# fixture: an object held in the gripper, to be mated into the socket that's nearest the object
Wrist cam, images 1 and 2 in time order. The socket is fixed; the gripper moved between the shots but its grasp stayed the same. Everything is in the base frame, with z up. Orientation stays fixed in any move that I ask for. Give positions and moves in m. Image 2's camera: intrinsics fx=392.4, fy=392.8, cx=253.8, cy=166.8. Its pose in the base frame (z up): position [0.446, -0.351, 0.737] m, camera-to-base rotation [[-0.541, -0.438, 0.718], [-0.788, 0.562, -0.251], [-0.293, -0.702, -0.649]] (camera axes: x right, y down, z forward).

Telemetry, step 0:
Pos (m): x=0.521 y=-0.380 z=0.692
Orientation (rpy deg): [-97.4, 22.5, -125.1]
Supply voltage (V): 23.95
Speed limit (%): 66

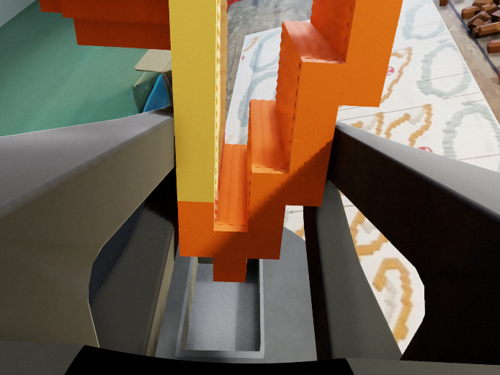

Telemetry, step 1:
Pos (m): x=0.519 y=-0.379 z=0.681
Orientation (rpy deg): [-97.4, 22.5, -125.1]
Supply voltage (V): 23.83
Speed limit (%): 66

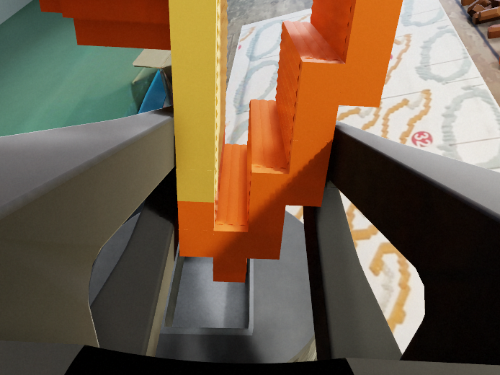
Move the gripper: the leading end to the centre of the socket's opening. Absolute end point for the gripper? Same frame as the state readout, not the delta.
x=0.532 y=-0.370 z=0.657
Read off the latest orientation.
[-97.4, 22.5, -125.1]
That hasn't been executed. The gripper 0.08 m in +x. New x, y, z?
x=0.599 y=-0.379 z=0.681
